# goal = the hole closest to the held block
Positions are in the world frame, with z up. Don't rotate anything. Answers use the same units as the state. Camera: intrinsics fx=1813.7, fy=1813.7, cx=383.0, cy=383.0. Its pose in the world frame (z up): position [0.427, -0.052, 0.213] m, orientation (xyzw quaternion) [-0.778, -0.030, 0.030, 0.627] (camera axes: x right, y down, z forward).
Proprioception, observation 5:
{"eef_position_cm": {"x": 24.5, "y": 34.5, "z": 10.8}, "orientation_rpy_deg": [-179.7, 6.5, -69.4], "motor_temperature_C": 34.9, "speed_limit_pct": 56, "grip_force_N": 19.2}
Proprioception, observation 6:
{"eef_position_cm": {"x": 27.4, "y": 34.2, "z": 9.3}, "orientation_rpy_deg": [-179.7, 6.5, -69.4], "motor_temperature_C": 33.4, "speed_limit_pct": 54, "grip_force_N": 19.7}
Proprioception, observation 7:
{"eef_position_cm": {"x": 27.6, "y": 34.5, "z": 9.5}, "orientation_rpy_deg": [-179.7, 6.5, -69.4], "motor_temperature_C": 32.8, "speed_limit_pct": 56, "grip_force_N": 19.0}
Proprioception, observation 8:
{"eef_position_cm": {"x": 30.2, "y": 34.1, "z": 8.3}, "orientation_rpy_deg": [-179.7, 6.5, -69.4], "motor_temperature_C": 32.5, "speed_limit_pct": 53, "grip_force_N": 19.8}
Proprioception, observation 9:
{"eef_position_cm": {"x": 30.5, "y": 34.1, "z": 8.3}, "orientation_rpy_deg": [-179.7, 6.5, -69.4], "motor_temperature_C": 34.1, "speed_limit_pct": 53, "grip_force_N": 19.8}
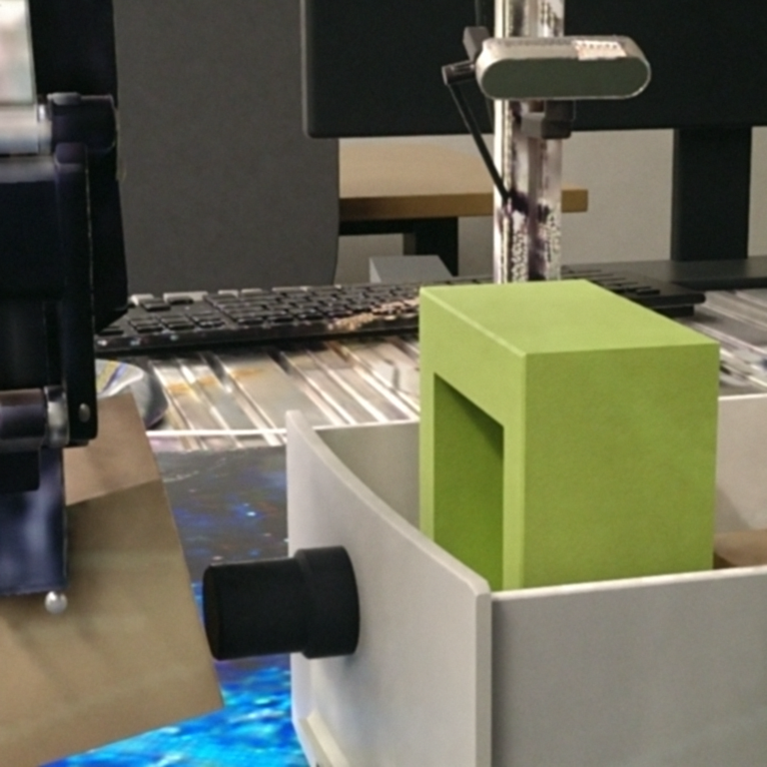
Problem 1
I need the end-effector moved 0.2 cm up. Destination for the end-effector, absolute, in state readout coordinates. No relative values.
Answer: {"x": 30.5, "y": 34.1, "z": 8.5}

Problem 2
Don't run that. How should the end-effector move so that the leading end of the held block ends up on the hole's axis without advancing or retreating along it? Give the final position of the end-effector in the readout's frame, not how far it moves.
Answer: {"x": 30.5, "y": 34.1, "z": 8.3}
